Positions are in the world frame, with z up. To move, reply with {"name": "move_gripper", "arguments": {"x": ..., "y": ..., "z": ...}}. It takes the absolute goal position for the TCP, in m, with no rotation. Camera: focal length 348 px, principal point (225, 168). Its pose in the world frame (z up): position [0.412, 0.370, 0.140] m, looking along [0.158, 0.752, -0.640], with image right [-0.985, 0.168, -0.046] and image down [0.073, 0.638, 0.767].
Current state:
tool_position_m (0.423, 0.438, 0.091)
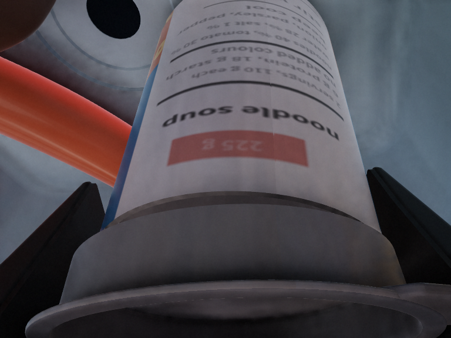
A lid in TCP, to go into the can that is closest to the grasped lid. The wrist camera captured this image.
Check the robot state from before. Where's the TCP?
(0.423, 0.438, 0.091)
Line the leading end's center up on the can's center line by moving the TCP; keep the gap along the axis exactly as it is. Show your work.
Now at (0.423, 0.438, 0.091)
Move by (0.000, 0.009, 0.000)
x: 0.423 + 0.000 = 0.423
y: 0.438 + 0.009 = 0.447
z: 0.091 + 0.000 = 0.091
=> {"name": "move_gripper", "arguments": {"x": 0.423, "y": 0.447, "z": 0.091}}
